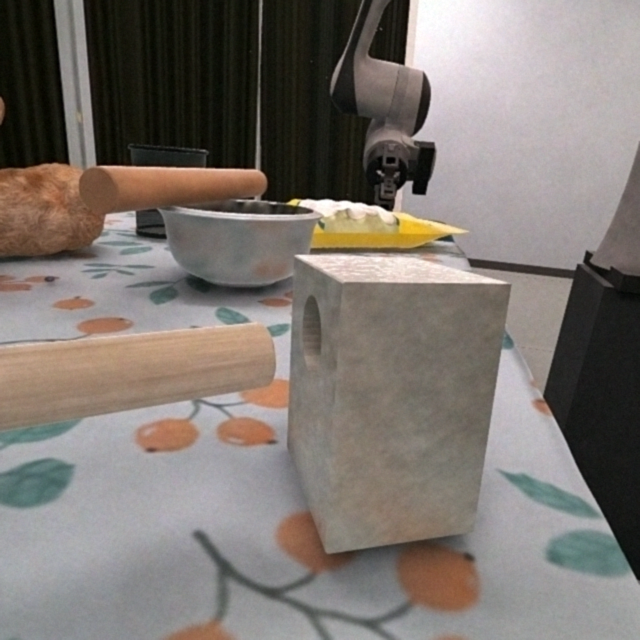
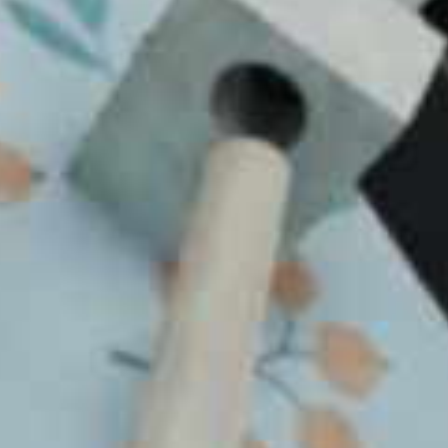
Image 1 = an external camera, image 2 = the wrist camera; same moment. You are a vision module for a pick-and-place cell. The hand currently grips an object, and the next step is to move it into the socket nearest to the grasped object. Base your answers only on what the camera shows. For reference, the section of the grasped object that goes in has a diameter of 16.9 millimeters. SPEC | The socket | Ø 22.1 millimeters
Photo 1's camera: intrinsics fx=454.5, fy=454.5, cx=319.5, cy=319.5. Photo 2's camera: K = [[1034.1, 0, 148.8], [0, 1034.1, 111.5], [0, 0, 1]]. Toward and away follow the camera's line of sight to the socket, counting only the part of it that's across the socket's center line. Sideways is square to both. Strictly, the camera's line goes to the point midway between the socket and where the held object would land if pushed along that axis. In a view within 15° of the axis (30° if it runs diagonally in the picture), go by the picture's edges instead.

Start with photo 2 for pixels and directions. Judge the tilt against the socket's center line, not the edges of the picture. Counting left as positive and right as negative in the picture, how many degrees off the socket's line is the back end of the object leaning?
-14°
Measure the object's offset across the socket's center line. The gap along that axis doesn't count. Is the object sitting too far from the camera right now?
Yes
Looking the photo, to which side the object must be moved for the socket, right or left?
Left
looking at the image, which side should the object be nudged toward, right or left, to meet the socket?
left
